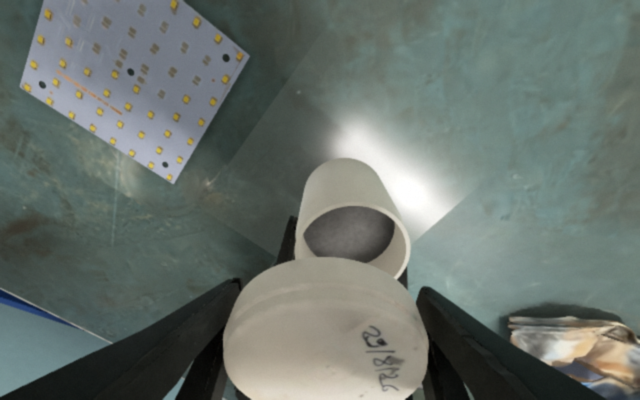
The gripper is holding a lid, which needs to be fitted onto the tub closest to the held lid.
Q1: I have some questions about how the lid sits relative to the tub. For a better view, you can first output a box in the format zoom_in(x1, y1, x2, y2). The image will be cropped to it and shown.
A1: zoom_in(150, 80, 470, 400)
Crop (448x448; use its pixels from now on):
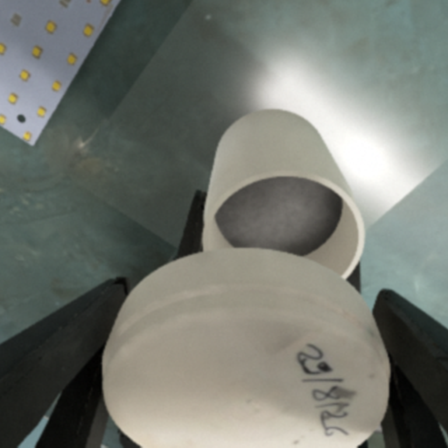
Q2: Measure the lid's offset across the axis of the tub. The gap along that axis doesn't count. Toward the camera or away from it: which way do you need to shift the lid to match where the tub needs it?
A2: Toward
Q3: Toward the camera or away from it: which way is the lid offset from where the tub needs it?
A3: Away
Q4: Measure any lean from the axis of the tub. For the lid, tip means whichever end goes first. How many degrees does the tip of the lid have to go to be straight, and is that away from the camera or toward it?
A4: 5°, away from the camera
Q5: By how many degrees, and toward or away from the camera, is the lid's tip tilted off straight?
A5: 5 degrees, toward the camera.
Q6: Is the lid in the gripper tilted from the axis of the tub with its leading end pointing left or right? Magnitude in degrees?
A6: Right, 1°
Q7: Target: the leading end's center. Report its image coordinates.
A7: [245, 343]
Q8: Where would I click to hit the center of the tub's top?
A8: [283, 243]
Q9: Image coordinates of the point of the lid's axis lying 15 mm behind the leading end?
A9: [244, 406]
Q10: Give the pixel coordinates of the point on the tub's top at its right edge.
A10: [365, 238]
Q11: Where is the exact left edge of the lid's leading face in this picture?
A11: [121, 347]
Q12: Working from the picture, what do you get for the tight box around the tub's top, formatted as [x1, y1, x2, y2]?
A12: [203, 171, 364, 304]
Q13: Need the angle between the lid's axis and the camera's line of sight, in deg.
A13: 54°
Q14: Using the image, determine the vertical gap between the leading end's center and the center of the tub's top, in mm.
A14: 36.3 mm
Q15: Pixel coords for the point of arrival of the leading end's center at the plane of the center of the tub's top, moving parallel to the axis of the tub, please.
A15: [245, 252]
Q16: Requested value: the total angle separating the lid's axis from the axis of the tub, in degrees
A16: 5°
